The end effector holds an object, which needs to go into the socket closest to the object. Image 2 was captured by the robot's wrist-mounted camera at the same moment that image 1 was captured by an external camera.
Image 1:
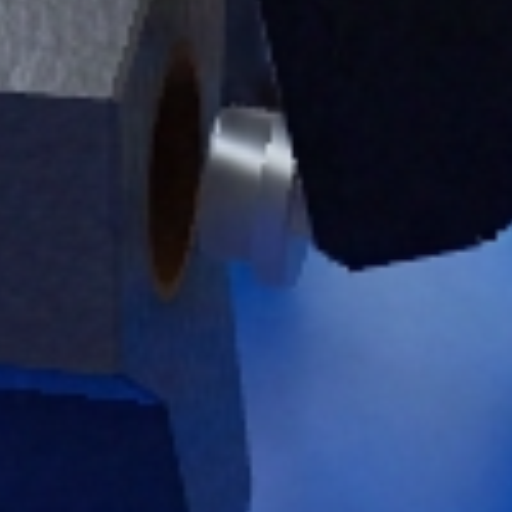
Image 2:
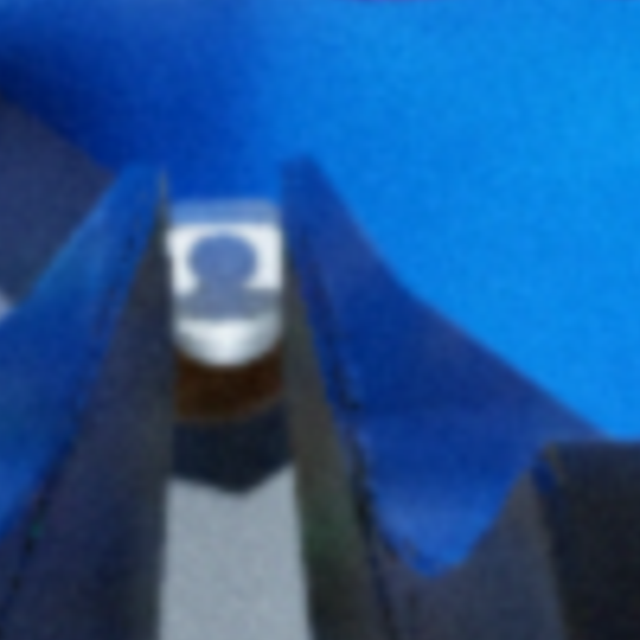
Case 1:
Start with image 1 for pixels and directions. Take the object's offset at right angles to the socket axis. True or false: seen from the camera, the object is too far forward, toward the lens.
True

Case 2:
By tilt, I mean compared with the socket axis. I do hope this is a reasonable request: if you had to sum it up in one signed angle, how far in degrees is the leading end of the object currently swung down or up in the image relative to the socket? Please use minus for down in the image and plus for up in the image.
+5°

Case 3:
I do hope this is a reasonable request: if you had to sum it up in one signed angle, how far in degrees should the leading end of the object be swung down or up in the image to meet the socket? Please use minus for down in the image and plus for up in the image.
-5°
